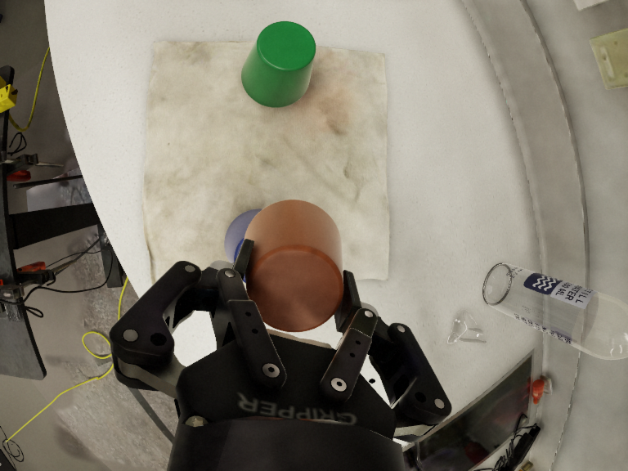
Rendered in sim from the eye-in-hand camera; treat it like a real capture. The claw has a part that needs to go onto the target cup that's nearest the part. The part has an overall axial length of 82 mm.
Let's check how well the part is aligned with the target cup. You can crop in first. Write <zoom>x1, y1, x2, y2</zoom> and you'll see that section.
<zoom>230, 160, 400, 330</zoom>
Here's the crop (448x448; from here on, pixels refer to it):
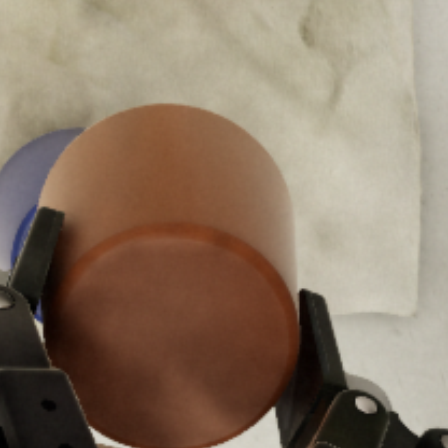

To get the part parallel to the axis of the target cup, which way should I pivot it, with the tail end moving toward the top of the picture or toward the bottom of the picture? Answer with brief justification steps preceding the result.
Leading end at (165, 230)
50 mm back along its center line: (169, 292)
If it were straight, that would be at (200, 268)
The difference has a component of 22.5 px toward the bottom of the picture
At about 3.99 px/mm, that's 22.5 / 3.99 = 5.6 mm
Its tail end leans asin(5.6 / 50) = 6° that way, so its leading end points toward the top of the picture
Final answer: Up

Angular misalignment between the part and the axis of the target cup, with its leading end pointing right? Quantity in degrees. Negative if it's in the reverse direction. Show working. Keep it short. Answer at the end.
Leading end at (165, 230)
50 mm back along its center line: (169, 292)
If it were straight, that would be at (200, 268)
The difference has a component of 31.2 px left
At about 4.06 px/mm, that's 31.2 / 4.06 = 7.7 mm
Its tail end leans asin(7.7 / 50) = 9° that way, so its leading end points right
Final answer: +9

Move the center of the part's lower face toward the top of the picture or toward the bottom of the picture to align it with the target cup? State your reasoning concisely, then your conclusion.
Leading end at (165, 230), target cup at (94, 263)
Gap along the axis ≈ 15.9 mm
Pushed straight on, it lands at (156, 221)
Its miss has a component of 39.6 px toward the top of the picture
Scale that way ≈ 3.05 px/mm
Offset = 39.6 / 3.05 = 13.0 mm
Final answer: Down

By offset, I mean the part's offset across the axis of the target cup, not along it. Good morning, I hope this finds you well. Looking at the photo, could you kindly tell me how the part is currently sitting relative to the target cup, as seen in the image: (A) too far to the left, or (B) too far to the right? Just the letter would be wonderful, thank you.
B

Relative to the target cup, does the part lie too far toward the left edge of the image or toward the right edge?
It lies too far toward the right edge.

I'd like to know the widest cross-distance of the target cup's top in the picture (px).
162 px

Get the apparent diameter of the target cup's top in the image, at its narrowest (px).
155 px

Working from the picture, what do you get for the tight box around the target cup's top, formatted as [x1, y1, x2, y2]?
[13, 183, 173, 341]

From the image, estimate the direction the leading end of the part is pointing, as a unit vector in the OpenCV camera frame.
[-0.09, -0.26, 0.96]
